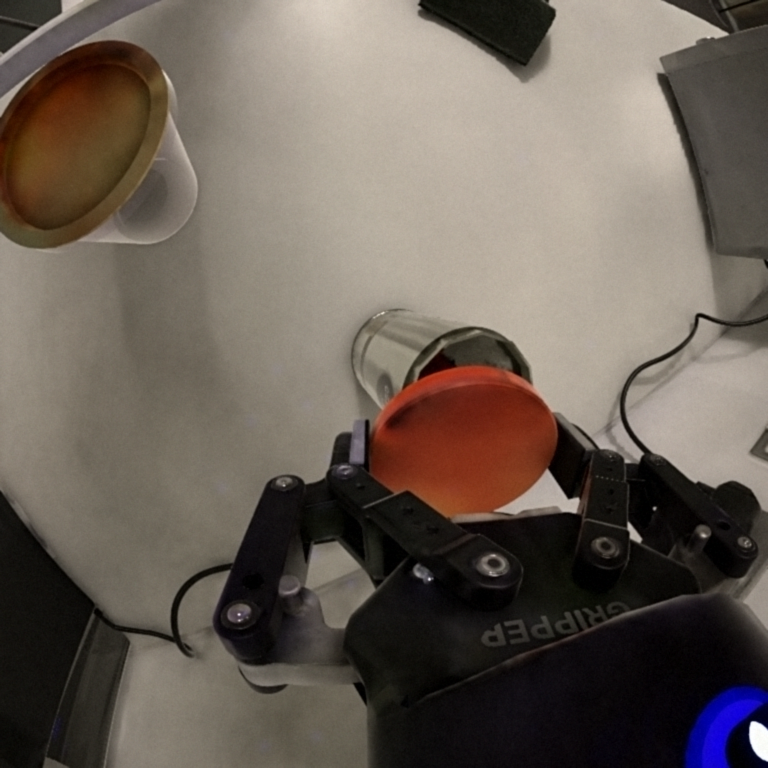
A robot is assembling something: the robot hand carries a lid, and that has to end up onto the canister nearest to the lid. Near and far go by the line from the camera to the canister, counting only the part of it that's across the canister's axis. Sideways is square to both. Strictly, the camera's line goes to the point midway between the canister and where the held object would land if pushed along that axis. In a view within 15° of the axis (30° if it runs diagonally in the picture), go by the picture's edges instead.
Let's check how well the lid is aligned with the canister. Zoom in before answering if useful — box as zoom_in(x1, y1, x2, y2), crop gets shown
zoom_in(210, 190, 630, 610)
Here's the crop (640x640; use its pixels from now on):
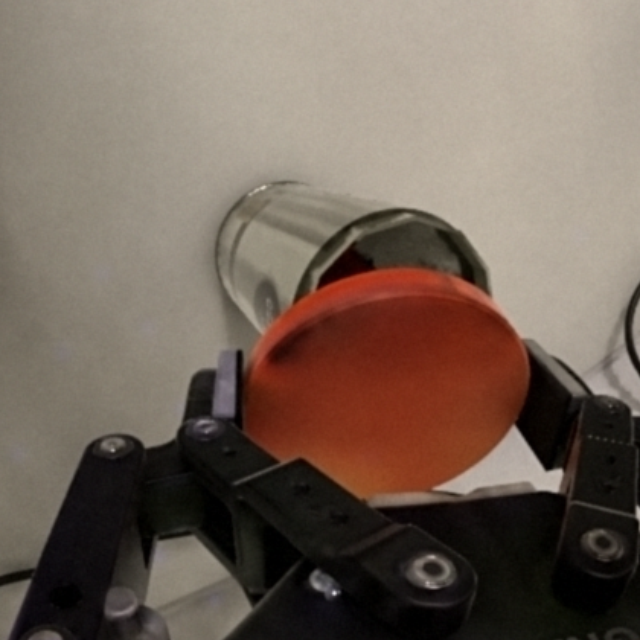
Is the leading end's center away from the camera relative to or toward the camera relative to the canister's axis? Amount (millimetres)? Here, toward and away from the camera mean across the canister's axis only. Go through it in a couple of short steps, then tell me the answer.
Leading end at (383, 389), canister at (407, 326)
Gap along the axis ≈ 24.5 mm
Pushed straight on, it lands at (348, 358)
Its miss has a component of 29.3 px toward the camera
Scale that way ≈ 2.7 px/mm
Offset = 29.3 / 2.7 = 10.9 mm
So: 10.9 mm toward
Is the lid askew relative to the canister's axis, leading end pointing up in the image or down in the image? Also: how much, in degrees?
23° up
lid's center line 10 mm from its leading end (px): (390, 415)
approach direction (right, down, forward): [-0.26, -0.25, 0.93]
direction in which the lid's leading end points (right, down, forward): [-0.03, -0.56, 0.83]
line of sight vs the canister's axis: 34°
